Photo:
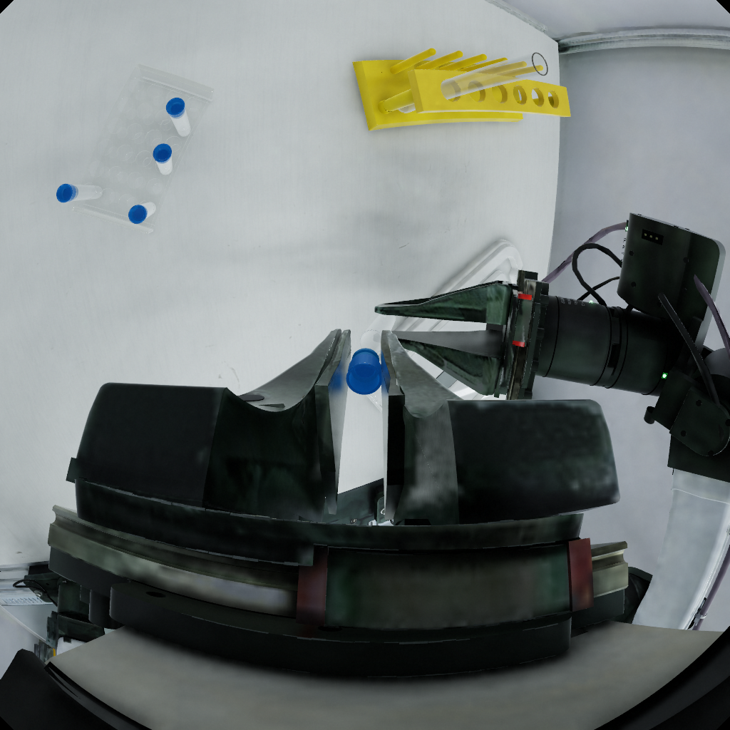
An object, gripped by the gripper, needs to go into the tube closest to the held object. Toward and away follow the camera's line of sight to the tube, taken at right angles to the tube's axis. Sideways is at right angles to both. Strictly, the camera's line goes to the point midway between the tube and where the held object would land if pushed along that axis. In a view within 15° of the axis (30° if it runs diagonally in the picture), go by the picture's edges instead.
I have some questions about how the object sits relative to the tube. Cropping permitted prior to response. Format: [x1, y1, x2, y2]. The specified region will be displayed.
[330, 320, 430, 420]
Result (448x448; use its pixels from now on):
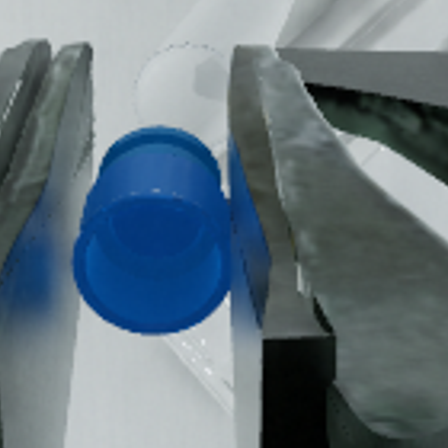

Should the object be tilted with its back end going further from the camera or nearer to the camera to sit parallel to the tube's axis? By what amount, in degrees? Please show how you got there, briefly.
Leading end at (160, 175)
10 mm back along its center line: (155, 228)
If it were straight, that would be at (140, 208)
The difference has a component of 9.9 px further from the camera
At about 11.34 px/mm, that's 9.9 / 11.34 = 0.9 mm
Its back end leans asin(0.9 / 10) = 5° that way, so its leading end points nearer to the camera
So: Nearer, 5 degrees
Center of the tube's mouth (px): (189, 99)
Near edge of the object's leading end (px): (190, 126)
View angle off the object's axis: 26 degrees
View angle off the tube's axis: 16 degrees
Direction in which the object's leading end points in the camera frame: [0.04, -0.45, 0.89]
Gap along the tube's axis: 29.0 mm
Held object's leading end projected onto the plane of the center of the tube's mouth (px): (203, 100)
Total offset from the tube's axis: 1.6 mm
